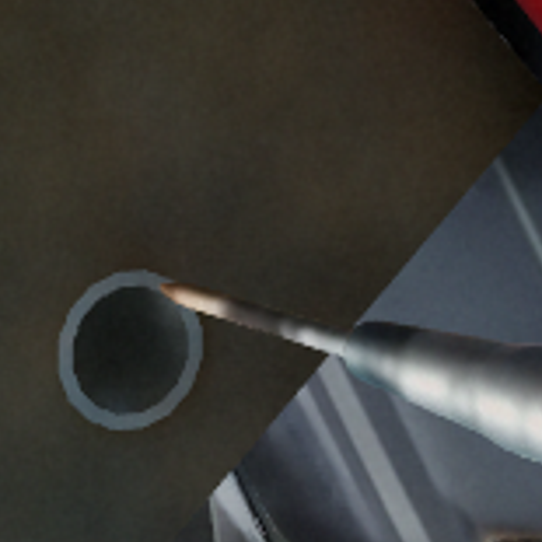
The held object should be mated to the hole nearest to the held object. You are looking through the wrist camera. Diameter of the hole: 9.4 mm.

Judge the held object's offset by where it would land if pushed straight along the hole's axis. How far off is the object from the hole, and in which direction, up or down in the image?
5.1 mm up
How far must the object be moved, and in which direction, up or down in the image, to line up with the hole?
5.1 mm down
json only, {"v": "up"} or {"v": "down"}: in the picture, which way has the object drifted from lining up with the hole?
{"v": "up"}
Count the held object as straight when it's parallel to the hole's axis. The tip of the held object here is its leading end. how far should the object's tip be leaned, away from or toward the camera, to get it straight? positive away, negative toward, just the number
+5°
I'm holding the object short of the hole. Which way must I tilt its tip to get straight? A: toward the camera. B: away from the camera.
B
